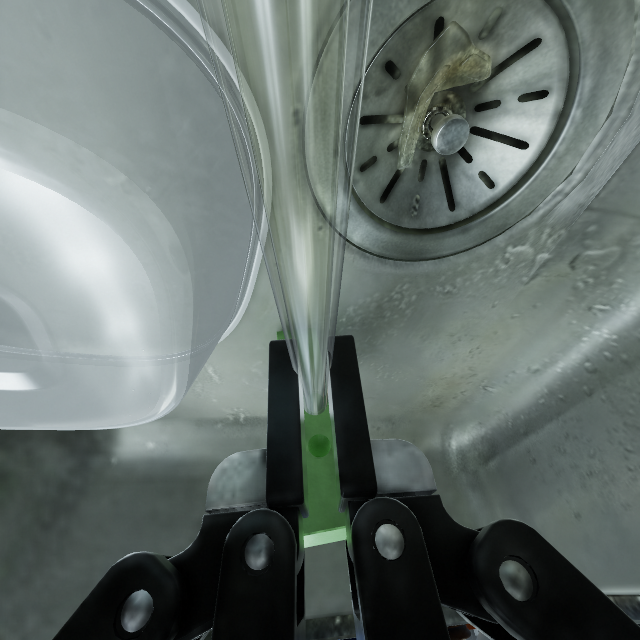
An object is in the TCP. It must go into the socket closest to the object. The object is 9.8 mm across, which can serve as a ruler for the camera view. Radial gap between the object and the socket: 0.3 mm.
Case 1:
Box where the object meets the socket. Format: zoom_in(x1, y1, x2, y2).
zoom_in(240, 320, 420, 500)
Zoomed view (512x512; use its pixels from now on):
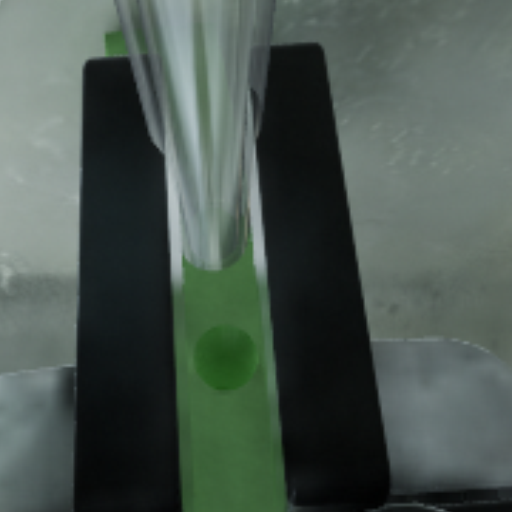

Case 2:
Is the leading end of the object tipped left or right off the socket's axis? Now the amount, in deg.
right, 1°

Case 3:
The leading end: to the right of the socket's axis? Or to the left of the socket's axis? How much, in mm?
left, 3 mm

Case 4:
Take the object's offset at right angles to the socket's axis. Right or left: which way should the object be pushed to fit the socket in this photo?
It should be pushed to the right.

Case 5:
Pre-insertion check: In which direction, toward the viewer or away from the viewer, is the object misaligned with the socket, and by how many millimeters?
Away from the viewer, 5 mm

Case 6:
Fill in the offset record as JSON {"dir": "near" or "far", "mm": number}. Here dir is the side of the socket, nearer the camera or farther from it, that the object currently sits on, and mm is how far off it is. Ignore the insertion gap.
{"dir": "far", "mm": 5}

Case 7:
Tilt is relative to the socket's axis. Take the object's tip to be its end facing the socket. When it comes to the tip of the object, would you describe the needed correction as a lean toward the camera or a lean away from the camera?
Toward

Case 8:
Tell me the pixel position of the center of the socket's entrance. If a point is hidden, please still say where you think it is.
[225, 357]

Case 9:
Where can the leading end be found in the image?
[213, 234]

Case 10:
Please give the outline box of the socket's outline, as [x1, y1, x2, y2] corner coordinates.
[193, 325, 258, 390]

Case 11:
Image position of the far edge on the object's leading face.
[215, 198]

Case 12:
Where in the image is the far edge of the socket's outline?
[227, 325]

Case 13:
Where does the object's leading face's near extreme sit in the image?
[210, 271]

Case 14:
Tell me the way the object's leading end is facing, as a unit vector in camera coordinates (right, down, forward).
[0.00, 0.43, 0.90]

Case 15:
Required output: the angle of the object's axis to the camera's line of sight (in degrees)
11°

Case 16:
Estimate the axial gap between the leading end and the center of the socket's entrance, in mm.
34 mm

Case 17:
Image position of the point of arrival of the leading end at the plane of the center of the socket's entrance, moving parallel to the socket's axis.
[208, 327]
